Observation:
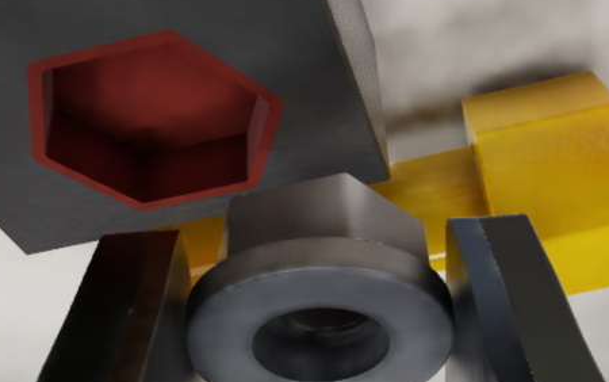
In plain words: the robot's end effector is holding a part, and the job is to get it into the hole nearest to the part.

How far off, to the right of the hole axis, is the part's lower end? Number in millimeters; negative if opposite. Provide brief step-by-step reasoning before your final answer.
Leading end at (316, 243), hole at (153, 130)
Gap along the axis ≈ 13.0 mm
Pushed straight in, it lands at (310, 140)
Its miss has a component of 157.1 px to the right
Scale that way ≈ 9.75 px/mm
Offset = 157.1 / 9.75 = 16.1 mm
So: +16.1

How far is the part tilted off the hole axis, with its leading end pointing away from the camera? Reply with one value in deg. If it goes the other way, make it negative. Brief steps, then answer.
Leading end at (316, 243)
10 mm back along its center line: (319, 330)
If it were straight, that would be at (321, 335)
The difference has a component of 4.8 px nearer to the camera
At about 5.43 px/mm, that's 4.8 / 5.43 = 0.9 mm
Its back end leans asin(0.9 / 10) = 5° that way, so its leading end points further from the camera
So: +5

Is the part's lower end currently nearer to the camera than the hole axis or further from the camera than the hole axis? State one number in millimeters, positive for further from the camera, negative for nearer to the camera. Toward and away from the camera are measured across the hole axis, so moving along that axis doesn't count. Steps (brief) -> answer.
Leading end at (316, 243), hole at (153, 130)
Gap along the axis ≈ 13.0 mm
Pushed straight in, it lands at (310, 140)
Its miss has a component of 7.5 px further from the camera
Scale that way ≈ 6.3 px/mm
Offset = 7.5 / 6.3 = 1.2 mm
So: +1.2

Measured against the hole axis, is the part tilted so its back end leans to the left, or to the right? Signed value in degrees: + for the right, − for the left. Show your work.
Leading end at (316, 243)
10 mm back along its center line: (319, 330)
If it were straight, that would be at (321, 335)
The difference has a component of 2.5 px to the left
At about 11.08 px/mm, that's 2.5 / 11.08 = 0.2 mm
Its back end leans asin(0.2 / 10) = 1° that way, so its leading end points to the right
So: -1

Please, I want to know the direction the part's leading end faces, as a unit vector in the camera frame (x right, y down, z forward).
[-0.06, -0.75, 0.66]
